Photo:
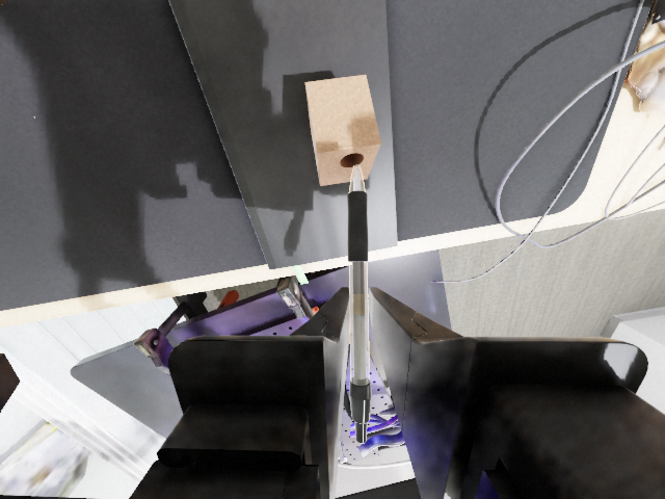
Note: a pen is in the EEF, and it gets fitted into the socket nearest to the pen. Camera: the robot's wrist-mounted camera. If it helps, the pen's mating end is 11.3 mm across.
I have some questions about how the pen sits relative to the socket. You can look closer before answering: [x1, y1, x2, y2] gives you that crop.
[310, 130, 420, 240]
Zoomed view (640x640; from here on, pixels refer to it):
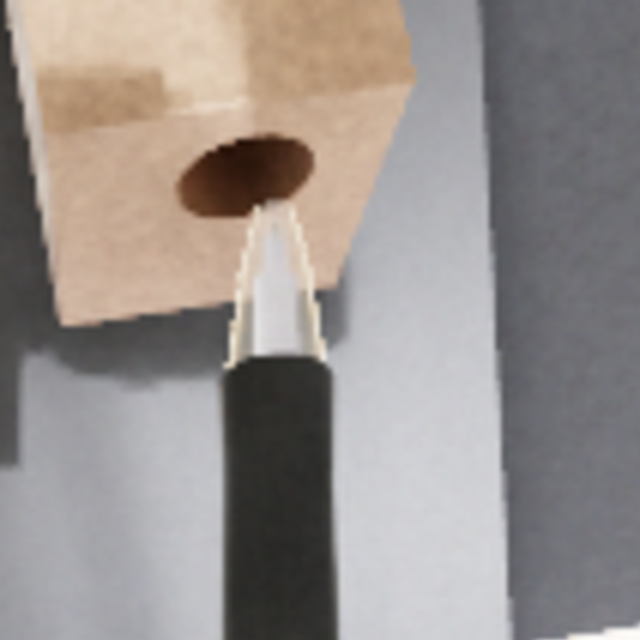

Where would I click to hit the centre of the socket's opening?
[245, 179]

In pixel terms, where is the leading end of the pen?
[274, 209]

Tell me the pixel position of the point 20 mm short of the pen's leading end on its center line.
[277, 404]

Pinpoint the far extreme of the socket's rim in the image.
[253, 215]

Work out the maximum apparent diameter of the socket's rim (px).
144

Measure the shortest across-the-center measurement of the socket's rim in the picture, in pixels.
77

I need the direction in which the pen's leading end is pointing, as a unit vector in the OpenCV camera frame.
[0.00, -0.99, 0.12]

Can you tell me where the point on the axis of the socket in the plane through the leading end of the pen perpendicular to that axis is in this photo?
[248, 193]

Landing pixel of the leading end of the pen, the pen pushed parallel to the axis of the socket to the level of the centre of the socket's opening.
[271, 196]

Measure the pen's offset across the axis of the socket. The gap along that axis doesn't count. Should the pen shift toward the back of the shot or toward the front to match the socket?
Toward the front
